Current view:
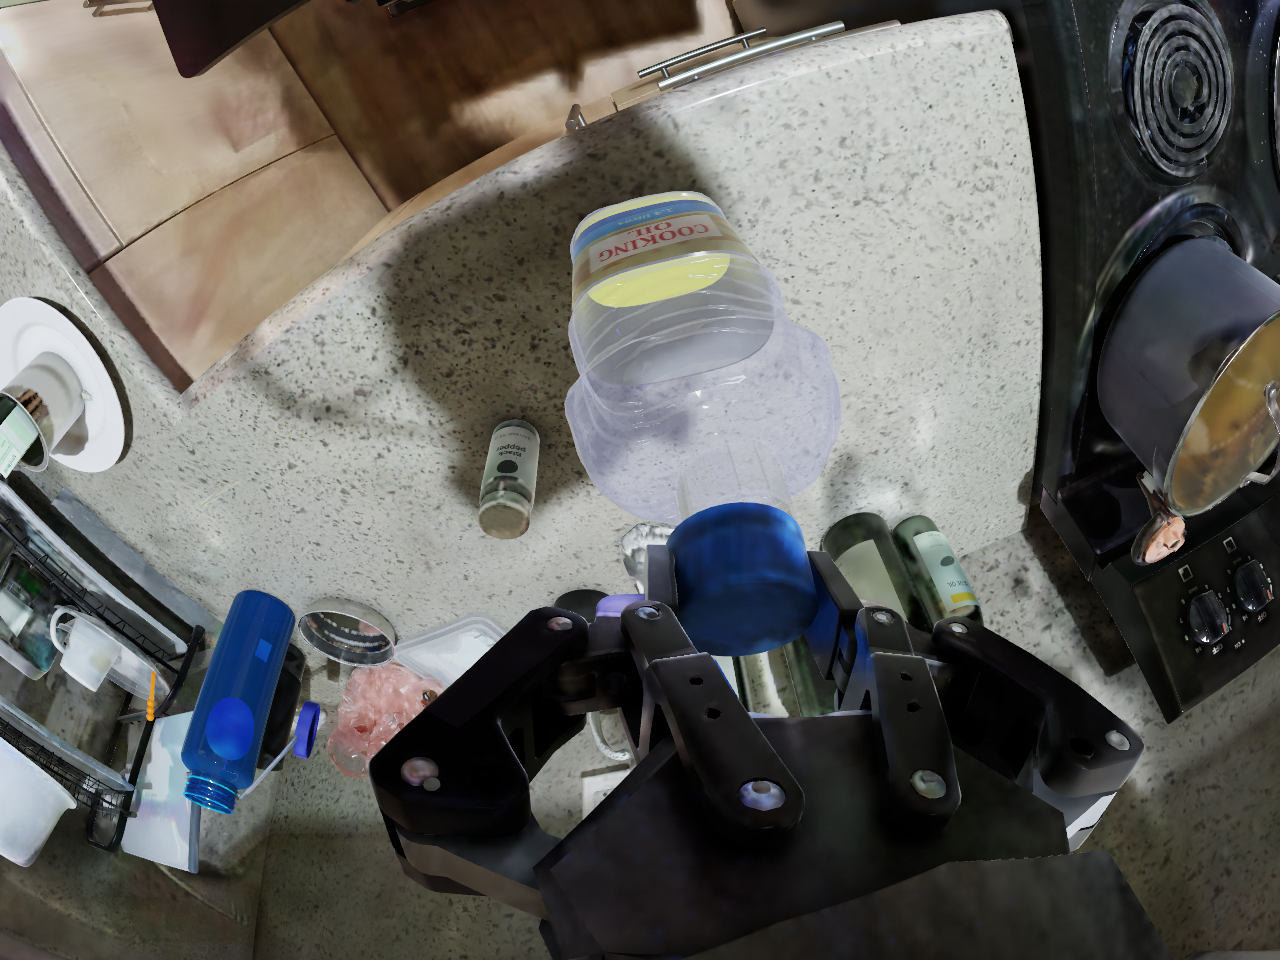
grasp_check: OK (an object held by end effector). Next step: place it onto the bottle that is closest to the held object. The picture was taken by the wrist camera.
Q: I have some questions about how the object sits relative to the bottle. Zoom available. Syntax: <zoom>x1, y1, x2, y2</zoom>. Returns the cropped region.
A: <zoom>580, 460, 830, 710</zoom>
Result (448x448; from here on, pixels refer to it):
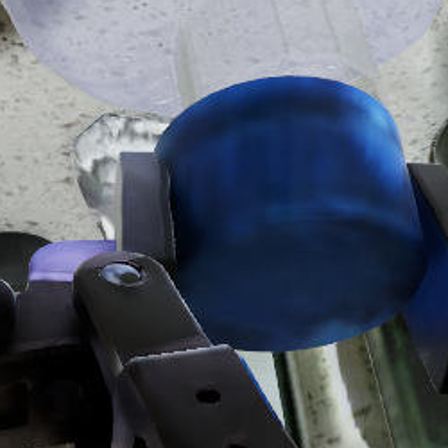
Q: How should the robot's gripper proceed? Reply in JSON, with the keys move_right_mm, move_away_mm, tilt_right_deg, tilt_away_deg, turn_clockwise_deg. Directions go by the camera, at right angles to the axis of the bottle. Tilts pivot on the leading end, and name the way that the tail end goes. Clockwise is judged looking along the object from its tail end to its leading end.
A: {"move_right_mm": 3.7, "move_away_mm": 3.9, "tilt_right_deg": 5, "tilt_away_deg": -3, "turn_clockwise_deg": 0}
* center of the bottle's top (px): [291, 128]
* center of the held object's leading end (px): [275, 154]
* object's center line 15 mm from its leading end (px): [285, 230]
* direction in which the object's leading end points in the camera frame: [-0.01, -0.73, 0.69]
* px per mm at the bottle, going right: 5.7
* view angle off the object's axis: 53.9 deg
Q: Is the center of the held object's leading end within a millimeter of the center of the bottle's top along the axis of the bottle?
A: no
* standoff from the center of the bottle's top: 8.1 mm
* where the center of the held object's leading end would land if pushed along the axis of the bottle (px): [266, 119]
